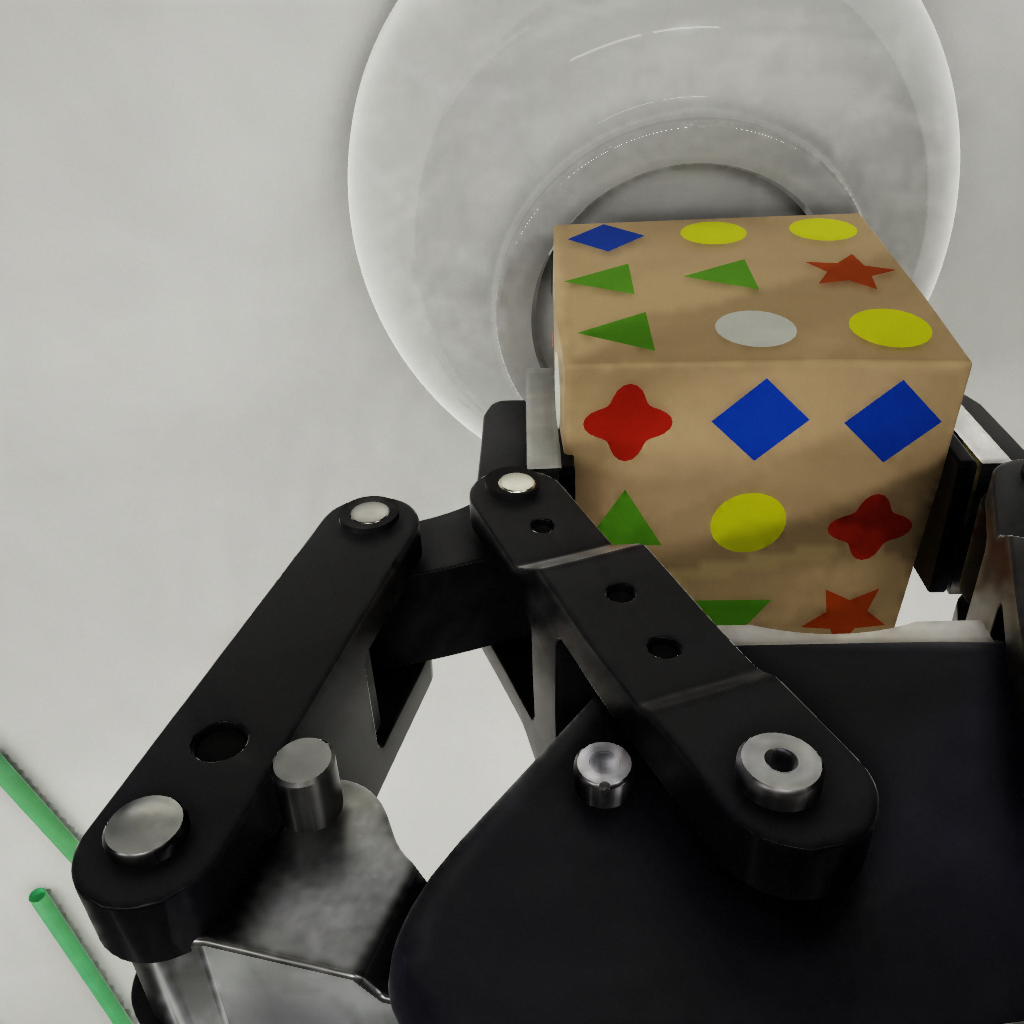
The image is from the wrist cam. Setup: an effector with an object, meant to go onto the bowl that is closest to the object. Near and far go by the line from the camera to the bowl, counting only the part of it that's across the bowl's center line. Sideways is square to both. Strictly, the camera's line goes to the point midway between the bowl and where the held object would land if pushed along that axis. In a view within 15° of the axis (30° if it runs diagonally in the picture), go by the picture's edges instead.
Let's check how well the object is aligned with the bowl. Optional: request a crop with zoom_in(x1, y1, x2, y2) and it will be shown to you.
zoom_in(270, 0, 900, 630)
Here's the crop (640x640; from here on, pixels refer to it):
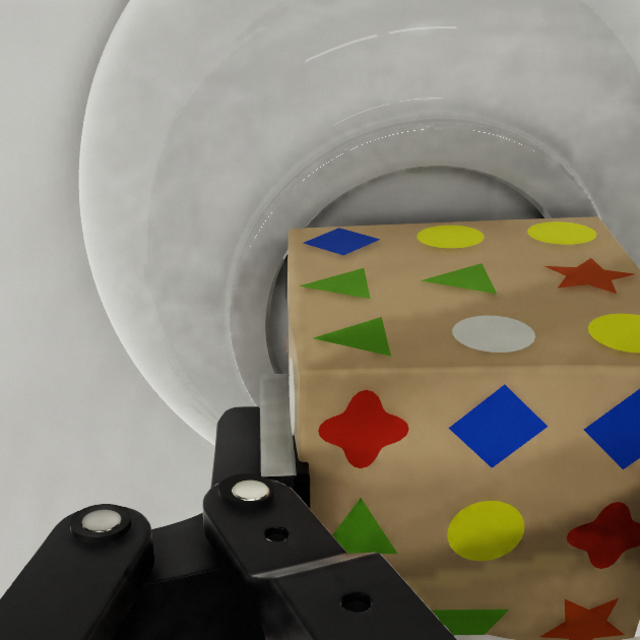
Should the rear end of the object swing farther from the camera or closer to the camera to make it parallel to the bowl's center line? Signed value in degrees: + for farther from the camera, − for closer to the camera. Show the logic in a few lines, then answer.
If it were straight, the object would be seen about 29° from end-on
It's seen about 29° from end-on
Its rear end leans 29 - 29 = 0°
Answer: 0
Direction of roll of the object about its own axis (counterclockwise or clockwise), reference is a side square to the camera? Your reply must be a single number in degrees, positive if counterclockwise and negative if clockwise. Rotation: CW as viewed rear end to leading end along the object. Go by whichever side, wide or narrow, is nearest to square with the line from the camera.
-19
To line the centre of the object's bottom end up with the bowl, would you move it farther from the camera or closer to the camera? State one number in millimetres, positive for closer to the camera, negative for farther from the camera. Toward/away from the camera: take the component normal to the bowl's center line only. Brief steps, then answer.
Leading end at (429, 358), bowl at (419, 323)
Gap along the axis ≈ 7.1 mm
Pushed straight on, it lands at (424, 342)
Its miss has a component of 18.6 px farther from the camera
Scale that way ≈ 4.57 px/mm
Offset = 18.6 / 4.57 = 4.1 mm
Answer: 4.1
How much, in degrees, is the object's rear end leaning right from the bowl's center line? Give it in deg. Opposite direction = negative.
-1
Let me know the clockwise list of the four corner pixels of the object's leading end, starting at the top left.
(286, 225), (597, 213), (551, 471), (290, 479)
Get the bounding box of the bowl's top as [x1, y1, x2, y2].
[230, 129, 614, 478]
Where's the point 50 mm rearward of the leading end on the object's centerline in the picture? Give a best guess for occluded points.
(478, 513)
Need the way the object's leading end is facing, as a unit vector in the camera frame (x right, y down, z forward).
[0.01, -0.60, 0.80]
